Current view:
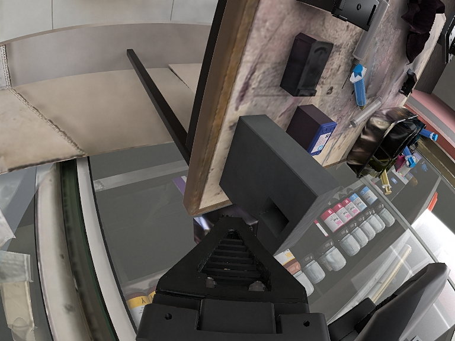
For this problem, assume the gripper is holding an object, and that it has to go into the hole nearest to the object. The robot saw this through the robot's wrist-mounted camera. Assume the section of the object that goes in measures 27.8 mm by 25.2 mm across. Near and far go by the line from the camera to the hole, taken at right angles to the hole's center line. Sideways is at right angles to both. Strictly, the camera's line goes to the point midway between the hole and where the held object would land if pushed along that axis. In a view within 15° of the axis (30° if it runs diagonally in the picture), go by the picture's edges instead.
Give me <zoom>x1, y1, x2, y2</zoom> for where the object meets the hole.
<zoom>220, 160, 320, 260</zoom>
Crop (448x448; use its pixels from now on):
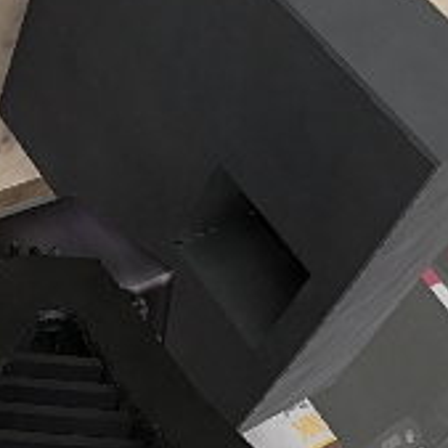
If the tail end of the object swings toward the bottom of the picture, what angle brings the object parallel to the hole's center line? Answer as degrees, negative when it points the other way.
-0.8
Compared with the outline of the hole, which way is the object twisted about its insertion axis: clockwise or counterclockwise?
It's twisted counterclockwise.
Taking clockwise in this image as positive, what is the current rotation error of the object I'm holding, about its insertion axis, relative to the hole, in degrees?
-20.9°
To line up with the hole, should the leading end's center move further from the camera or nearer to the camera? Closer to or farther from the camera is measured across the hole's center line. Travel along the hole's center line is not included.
Further
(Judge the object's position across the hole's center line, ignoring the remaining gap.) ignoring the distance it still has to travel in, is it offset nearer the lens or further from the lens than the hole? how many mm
nearer the lens, 3.3 mm
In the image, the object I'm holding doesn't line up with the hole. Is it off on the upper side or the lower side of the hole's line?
upper
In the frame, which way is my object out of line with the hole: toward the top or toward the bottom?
top
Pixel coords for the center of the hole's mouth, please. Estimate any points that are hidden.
(237, 259)
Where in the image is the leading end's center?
(115, 288)
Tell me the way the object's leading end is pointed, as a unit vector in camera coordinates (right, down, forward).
[0.82, -0.19, 0.54]
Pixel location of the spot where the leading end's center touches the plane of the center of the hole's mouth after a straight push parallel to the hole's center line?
(241, 238)
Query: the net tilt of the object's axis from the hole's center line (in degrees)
1.6°
